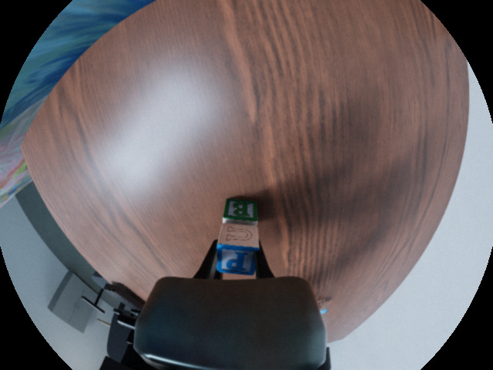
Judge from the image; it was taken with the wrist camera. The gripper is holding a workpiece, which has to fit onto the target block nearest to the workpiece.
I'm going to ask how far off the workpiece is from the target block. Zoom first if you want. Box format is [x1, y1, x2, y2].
[180, 180, 280, 280]
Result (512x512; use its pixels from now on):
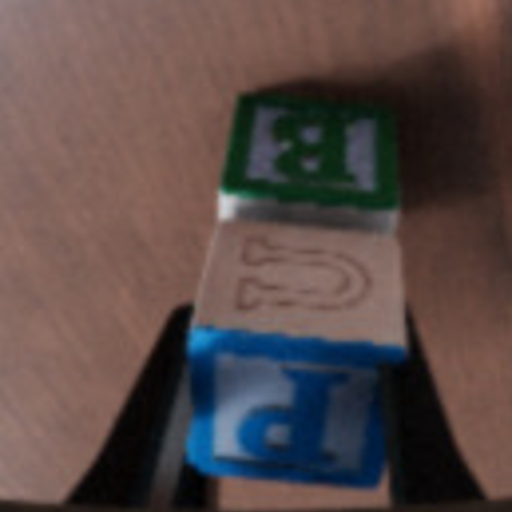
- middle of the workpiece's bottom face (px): (300, 297)
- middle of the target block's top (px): (302, 264)
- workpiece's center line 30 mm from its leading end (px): (290, 416)
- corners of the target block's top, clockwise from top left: (218, 189), (400, 207), (375, 328), (215, 313)
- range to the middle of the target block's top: 16.0 cm
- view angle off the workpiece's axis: 37 deg
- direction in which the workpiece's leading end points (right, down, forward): [0.01, -0.33, 0.94]
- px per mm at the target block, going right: 5.7
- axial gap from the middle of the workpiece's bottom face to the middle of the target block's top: 5 mm
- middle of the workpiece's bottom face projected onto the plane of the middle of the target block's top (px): (302, 276)
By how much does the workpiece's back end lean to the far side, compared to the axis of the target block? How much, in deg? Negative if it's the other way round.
-10
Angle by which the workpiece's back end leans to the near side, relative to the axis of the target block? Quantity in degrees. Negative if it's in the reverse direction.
+10
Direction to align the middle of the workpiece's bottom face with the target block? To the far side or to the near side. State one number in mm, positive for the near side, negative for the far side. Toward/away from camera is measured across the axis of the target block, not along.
+3
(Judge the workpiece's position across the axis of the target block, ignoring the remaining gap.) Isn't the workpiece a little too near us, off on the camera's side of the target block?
No
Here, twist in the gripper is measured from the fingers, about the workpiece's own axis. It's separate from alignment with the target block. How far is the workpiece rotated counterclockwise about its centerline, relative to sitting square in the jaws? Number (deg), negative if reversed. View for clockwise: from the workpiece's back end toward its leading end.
-11
